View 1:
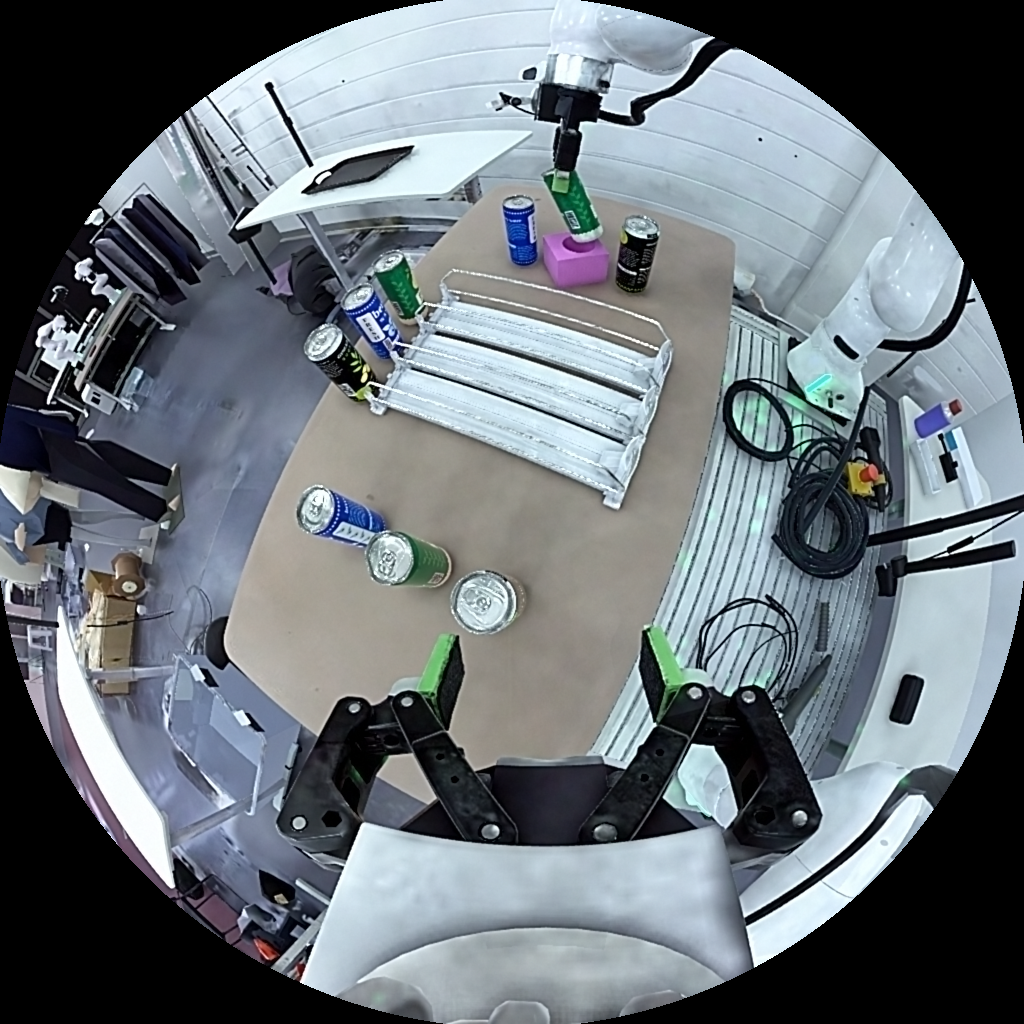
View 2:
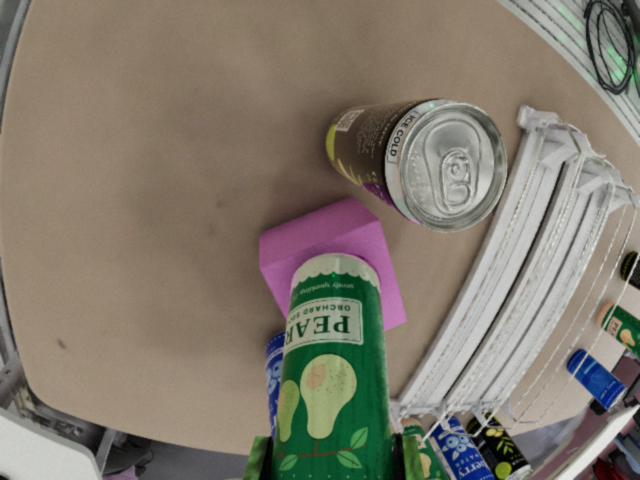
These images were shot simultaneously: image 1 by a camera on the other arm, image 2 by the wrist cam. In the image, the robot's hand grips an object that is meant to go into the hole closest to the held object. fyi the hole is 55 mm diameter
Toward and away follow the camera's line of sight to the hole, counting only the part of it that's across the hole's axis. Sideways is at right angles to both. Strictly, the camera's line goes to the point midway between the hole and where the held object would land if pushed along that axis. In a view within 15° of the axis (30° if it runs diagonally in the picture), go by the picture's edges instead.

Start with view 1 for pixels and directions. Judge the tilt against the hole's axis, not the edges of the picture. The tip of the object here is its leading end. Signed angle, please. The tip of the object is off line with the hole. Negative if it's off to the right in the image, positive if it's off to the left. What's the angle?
-23°
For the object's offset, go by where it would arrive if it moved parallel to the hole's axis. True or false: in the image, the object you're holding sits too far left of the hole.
False
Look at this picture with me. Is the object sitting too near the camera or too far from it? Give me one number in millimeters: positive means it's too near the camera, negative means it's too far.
-8.1 mm
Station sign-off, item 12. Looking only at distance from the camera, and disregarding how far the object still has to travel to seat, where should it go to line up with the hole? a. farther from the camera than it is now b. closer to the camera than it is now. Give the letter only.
b
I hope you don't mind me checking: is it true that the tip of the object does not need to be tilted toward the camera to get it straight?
Yes
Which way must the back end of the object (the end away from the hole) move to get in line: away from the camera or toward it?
Toward it
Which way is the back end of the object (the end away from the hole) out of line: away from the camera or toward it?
Away from the camera
